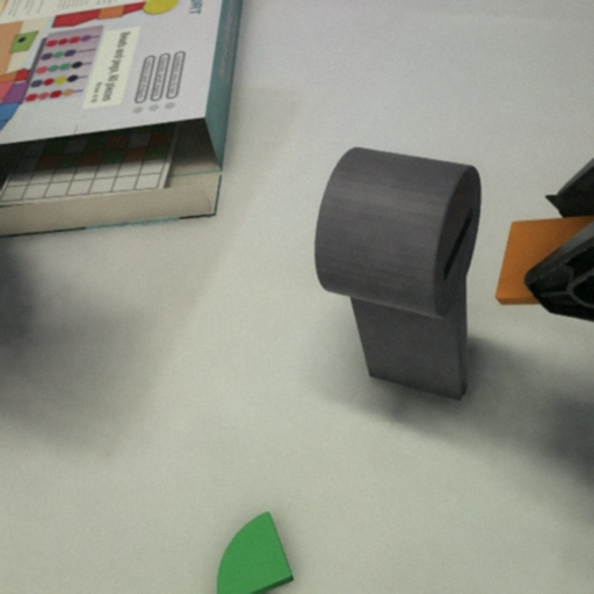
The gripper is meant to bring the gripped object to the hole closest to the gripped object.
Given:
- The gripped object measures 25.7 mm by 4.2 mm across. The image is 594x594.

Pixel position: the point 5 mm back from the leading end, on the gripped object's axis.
(522, 261)

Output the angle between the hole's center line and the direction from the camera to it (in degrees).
77°

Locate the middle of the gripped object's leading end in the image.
(505, 262)

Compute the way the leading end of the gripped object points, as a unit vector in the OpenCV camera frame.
[-0.78, 0.02, 0.63]

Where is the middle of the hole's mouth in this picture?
(458, 243)

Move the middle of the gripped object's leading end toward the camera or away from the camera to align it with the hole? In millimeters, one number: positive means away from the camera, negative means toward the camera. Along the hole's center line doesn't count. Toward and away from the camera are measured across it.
2.2

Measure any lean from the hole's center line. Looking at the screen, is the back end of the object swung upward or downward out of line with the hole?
upward

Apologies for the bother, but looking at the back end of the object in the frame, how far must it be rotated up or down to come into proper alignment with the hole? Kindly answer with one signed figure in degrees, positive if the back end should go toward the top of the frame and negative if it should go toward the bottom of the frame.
-13°

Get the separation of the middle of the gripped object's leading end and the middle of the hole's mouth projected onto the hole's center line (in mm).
15.3 mm

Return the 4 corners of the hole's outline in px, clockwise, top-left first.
(472, 204), (472, 218), (444, 282), (443, 269)

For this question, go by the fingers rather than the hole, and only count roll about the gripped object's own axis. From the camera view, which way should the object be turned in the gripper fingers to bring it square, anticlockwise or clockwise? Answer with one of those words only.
clockwise

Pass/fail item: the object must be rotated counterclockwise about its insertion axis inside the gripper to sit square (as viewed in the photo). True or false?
False

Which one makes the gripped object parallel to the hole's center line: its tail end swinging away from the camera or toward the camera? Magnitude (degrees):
away, 16°

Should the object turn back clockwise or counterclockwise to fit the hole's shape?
clockwise
